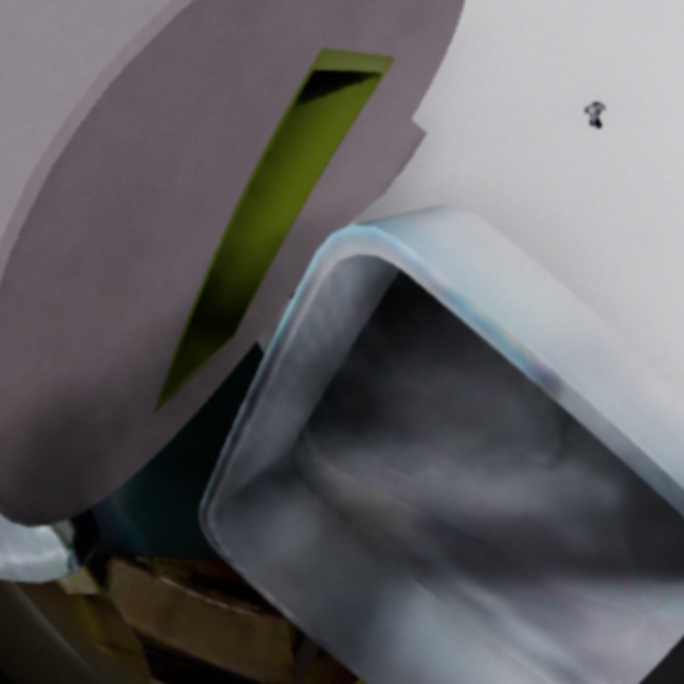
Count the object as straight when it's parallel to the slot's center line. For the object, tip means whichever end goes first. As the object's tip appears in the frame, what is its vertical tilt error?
Tip tilted up

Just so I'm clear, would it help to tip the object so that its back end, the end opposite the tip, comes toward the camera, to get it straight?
No

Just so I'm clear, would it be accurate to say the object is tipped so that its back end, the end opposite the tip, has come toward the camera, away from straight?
Yes

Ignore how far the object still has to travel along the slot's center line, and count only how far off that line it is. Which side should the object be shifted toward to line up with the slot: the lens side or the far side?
the far side

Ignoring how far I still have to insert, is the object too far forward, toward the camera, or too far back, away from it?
It's too far forward.

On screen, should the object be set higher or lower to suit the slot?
higher

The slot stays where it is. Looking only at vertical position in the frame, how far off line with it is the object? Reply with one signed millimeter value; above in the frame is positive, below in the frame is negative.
-13.8 mm

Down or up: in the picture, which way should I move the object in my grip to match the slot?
up
